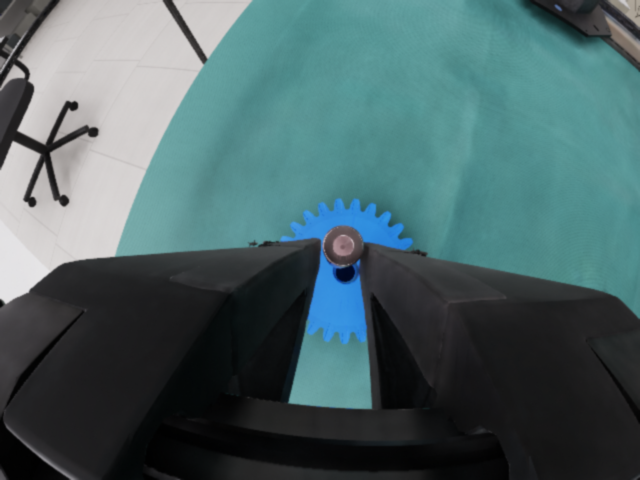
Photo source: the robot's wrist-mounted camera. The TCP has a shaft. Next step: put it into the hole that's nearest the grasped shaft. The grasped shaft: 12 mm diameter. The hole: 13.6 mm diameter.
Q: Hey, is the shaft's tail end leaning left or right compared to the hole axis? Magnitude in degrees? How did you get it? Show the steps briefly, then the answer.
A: Lower end at x=339, y=255
50 mm back along its center line: x=343, y=245
If it were straight, that would be at x=338, y=241
The difference has a component of 5.0 px right
At about 3.52 px/mm, that's 5.0 / 3.52 = 1.4 mm
Its tail end leans asin(1.4 / 50) = 2° that way, so its lower end points left
So: 2° right
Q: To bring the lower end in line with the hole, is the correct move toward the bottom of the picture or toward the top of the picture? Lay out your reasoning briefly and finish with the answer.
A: Lower end at x=339, y=255, hole at x=346, y=270
Gap along the axis ≈ 26.6 mm
Pushed straight in, it lands at x=339, y=258
Its miss has a component of 11.8 px toward the top of the picture
Scale that way ≈ 1.84 px/mm
Offset = 11.8 / 1.84 = 6.4 mm
So: Down
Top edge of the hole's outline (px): x=346, y=258
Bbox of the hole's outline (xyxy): [333, 258, 358, 283]
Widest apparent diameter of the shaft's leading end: 26 px
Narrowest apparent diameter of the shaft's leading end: 26 px
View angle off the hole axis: 2°
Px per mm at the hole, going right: 1.8
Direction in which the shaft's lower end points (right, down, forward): [0.04, 0.10, 0.99]
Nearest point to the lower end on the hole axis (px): x=347, y=269
